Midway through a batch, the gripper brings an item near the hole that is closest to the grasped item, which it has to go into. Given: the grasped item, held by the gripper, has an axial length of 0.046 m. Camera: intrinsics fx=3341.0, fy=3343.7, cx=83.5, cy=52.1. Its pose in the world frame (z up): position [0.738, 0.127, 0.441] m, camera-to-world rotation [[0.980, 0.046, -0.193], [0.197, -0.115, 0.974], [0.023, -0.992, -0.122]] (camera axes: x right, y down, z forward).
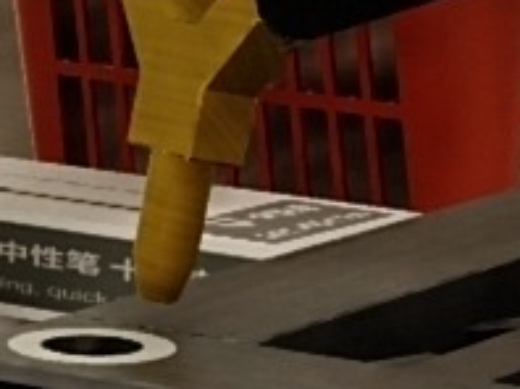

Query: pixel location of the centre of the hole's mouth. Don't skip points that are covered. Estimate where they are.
x=92, y=345

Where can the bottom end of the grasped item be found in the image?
x=156, y=300

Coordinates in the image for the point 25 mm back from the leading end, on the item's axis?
x=208, y=31

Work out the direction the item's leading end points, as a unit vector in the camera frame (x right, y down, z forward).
[-0.19, 0.98, 0.04]

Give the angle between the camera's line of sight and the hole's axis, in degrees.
78°

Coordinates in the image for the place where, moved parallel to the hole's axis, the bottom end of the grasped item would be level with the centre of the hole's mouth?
x=155, y=330

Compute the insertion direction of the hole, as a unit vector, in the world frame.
[0.00, 0.00, -1.00]

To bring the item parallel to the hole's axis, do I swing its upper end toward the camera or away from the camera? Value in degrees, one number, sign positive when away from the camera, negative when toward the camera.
-5

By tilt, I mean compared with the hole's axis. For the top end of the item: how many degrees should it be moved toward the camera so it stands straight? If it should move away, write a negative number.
+5°

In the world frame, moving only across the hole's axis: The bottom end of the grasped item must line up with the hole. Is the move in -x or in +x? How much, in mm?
-x, 4.3 mm

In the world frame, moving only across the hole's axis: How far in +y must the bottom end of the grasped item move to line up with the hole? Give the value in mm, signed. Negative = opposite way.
-8.5

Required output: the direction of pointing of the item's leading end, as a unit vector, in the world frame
[-0.14, -0.12, -0.98]

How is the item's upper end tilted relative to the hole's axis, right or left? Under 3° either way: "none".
Right

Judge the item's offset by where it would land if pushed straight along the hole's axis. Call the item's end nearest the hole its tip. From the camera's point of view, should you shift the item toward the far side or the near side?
The near side

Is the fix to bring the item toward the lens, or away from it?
Toward the lens, 7.5 mm.

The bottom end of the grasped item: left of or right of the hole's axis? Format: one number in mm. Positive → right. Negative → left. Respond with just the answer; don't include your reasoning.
5.7

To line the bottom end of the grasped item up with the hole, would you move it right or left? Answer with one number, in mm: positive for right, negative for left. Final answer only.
-5.7

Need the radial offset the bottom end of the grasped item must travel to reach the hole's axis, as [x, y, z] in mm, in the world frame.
[-4.3, -8.5, 0.0]
